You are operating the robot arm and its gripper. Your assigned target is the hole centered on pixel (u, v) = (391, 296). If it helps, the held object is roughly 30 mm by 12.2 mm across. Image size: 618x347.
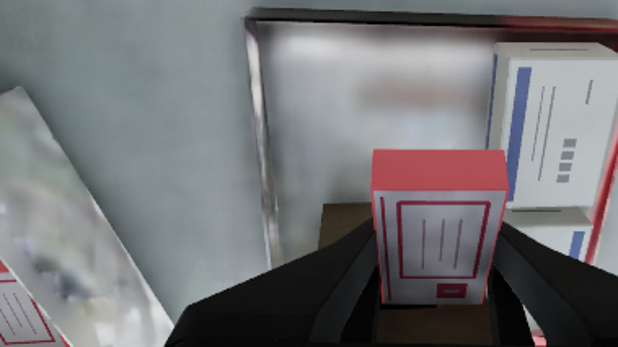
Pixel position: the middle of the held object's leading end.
(431, 286)

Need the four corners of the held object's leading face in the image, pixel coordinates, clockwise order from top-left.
(383, 269), (479, 270), (482, 304), (382, 304)

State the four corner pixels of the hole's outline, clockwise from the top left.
(342, 285), (437, 282), (443, 307), (340, 311)

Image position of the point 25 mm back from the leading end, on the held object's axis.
(434, 240)

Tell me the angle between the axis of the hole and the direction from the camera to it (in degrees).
52

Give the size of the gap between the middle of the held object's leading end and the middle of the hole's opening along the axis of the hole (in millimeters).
4

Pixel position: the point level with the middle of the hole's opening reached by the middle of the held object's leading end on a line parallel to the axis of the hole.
(431, 298)

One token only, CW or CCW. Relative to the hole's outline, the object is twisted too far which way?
CW

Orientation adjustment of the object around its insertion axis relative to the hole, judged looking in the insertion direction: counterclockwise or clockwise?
counterclockwise

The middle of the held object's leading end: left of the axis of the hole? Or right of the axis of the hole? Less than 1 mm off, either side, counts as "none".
right

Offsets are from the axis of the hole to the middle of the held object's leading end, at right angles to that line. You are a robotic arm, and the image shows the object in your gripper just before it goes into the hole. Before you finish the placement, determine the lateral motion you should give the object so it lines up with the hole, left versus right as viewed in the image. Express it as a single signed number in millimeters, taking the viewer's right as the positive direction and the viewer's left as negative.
-12 mm

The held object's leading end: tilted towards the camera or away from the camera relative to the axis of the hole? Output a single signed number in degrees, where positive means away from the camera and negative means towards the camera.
24

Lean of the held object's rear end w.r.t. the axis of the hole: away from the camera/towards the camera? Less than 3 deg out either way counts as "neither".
towards

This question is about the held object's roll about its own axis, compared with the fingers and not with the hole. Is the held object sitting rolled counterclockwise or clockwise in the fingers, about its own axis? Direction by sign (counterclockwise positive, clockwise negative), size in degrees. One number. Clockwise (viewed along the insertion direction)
1

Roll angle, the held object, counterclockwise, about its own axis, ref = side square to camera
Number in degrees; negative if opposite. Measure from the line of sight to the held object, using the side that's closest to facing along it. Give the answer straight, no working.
4

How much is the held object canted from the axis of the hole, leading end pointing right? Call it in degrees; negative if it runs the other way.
1
